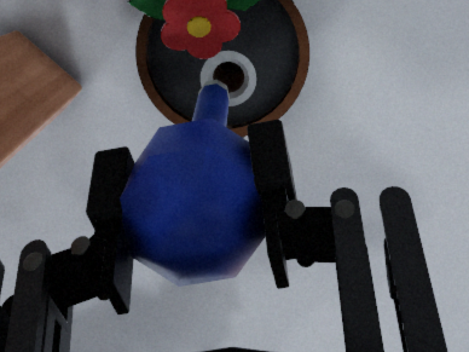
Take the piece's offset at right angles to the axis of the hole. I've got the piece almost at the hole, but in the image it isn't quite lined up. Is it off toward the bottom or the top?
top

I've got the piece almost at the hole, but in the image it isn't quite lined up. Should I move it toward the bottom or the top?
bottom

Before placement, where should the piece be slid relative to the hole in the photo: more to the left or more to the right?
It should be slid more to the right.

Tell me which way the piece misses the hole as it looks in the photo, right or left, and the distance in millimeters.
Left, 4 millimeters

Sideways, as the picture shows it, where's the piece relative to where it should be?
Too far left

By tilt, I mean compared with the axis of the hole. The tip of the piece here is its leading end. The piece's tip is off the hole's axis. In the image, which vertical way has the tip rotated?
Up

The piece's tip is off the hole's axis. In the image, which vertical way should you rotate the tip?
Down
